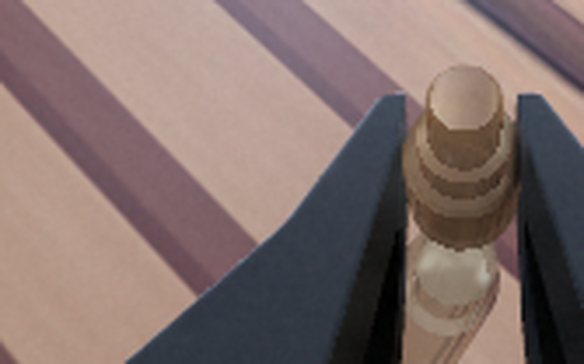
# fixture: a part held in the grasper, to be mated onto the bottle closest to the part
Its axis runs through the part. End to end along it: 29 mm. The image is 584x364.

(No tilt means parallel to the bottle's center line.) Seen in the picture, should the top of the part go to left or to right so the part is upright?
right
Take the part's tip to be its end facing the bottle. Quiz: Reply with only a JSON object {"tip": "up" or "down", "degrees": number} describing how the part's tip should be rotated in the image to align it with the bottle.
{"tip": "up", "degrees": 2}
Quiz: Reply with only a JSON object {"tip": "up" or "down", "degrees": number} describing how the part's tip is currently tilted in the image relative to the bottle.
{"tip": "down", "degrees": 2}
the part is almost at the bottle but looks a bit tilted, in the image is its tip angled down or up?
its tip is angled down.
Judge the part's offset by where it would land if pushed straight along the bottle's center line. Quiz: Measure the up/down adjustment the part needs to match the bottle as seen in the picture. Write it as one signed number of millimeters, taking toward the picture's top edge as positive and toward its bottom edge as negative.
-6.7 mm
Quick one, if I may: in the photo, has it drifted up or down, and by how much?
Up, 6.7 mm
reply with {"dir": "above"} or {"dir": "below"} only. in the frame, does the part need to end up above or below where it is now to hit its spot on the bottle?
{"dir": "below"}
